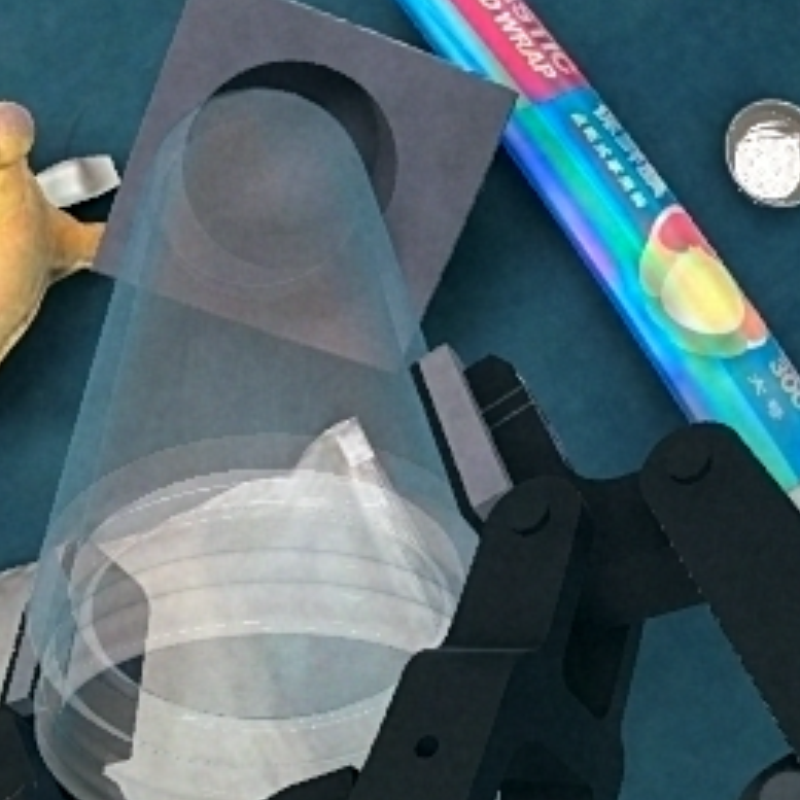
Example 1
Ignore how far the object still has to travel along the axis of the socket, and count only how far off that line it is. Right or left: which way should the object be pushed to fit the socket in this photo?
It should be pushed to the right.
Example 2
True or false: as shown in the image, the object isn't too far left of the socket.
False
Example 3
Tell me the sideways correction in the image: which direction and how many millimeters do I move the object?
Right, 11 mm
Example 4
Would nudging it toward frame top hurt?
No
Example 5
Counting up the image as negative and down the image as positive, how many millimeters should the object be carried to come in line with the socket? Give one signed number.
-3 mm
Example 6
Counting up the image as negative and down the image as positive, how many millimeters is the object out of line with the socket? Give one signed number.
+3 mm
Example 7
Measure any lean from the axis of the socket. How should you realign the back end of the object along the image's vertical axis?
Tilt it up
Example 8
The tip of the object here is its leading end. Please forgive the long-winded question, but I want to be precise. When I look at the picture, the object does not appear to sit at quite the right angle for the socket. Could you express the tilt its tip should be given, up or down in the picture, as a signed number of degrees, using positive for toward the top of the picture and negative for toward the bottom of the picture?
-7°
